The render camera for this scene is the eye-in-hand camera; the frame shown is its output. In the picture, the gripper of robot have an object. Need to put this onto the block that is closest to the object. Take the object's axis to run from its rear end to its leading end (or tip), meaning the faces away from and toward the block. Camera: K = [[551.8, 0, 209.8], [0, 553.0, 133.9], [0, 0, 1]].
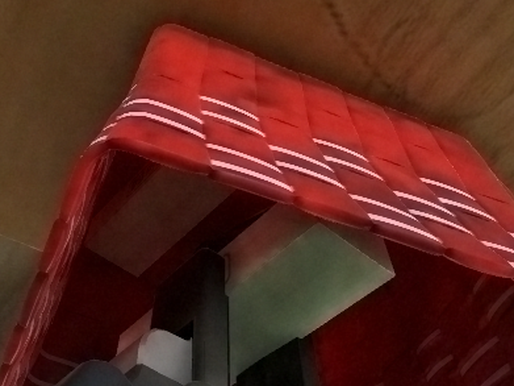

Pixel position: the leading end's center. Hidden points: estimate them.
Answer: (238,285)
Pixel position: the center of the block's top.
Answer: (171,205)
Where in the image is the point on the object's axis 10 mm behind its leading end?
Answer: (239,317)
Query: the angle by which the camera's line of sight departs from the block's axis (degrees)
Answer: 40.2
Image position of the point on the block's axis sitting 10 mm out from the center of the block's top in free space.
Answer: (168,224)
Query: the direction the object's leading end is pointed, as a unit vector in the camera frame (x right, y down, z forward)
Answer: [0.03, -0.55, 0.84]
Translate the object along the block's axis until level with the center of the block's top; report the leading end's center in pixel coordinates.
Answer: (236,175)
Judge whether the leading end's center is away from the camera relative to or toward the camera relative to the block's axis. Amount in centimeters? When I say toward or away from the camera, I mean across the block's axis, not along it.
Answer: 1.46 cm toward
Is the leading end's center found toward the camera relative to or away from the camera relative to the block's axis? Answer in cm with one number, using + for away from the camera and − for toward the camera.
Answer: -1.46
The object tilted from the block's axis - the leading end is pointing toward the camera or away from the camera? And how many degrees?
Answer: 0.7° toward
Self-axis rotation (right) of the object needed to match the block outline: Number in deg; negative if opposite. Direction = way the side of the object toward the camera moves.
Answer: 0.6
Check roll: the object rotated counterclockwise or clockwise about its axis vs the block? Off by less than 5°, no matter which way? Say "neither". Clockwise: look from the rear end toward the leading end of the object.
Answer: neither
